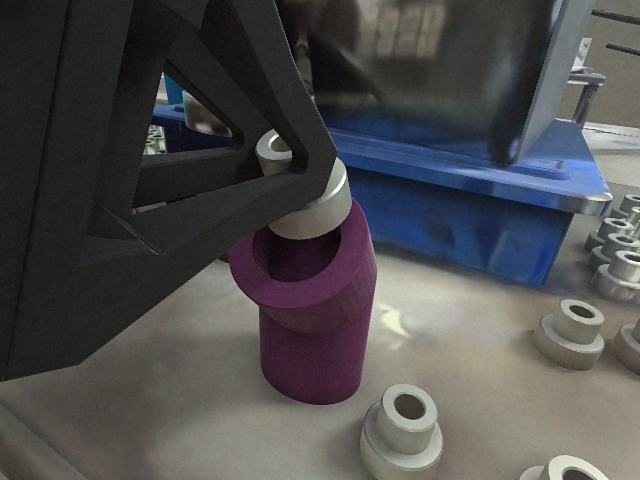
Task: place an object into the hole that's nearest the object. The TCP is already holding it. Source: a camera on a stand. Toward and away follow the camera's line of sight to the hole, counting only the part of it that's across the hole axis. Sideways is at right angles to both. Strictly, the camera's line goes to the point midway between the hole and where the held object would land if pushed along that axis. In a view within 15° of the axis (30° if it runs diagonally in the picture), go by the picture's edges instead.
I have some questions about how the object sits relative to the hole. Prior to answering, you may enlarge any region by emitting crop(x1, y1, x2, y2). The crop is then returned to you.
crop(210, 90, 450, 330)
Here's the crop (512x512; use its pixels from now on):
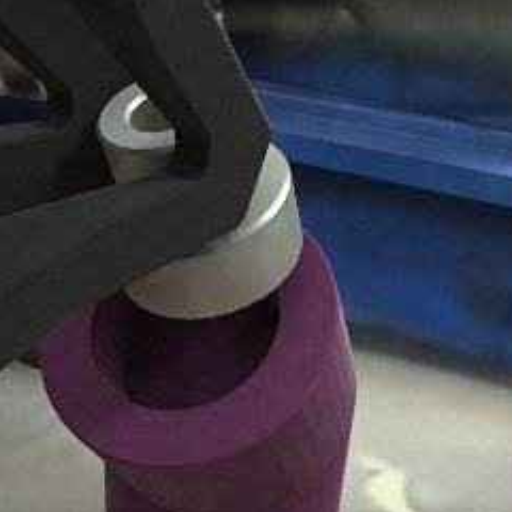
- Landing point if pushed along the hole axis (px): [220, 273]
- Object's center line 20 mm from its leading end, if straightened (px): [171, 169]
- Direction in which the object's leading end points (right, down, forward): [0.20, 0.67, 0.71]
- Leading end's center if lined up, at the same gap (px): [169, 296]
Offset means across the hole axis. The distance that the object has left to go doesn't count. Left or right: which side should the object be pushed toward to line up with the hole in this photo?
left
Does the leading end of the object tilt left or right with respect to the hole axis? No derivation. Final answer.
Left
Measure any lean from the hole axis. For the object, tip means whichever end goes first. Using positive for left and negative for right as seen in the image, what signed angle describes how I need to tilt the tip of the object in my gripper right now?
-7°
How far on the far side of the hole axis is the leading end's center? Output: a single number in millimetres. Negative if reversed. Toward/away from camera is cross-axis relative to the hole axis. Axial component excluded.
+4.3
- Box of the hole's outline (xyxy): [89, 235, 280, 410]
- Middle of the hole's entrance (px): [182, 318]
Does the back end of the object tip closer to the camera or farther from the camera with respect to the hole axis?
Farther
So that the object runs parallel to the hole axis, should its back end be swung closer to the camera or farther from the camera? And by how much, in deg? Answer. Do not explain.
Closer, 12°
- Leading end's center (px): [209, 249]
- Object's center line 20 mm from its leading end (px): [177, 144]
